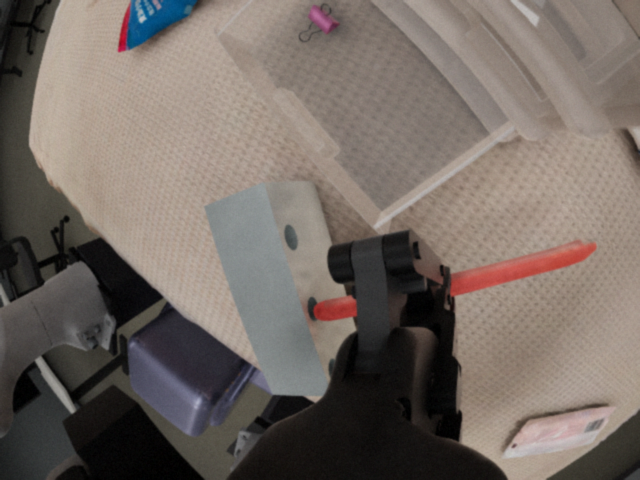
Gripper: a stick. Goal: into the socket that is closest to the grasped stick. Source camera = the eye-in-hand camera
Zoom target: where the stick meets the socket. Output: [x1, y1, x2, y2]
[290, 250, 390, 350]
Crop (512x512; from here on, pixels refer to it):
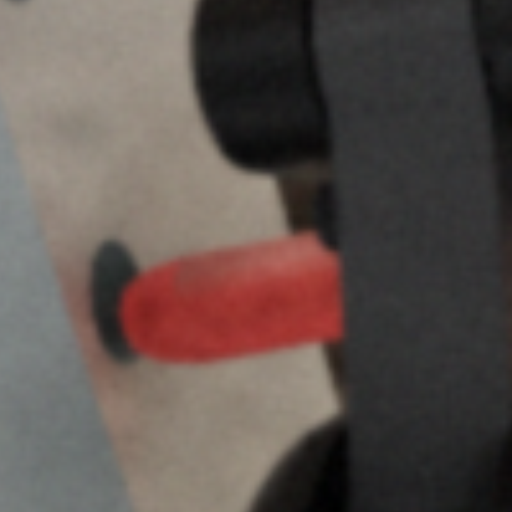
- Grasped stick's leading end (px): [134, 319]
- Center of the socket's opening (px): [119, 302]
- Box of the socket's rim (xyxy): [89, 239, 148, 366]
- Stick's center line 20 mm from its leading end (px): [273, 297]
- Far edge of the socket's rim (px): [146, 299]
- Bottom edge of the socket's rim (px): [128, 366]
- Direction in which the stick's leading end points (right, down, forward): [-0.91, 0.23, 0.35]
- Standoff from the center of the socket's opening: 1.1 mm
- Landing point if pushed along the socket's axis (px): [127, 320]
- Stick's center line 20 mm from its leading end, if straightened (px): [273, 299]
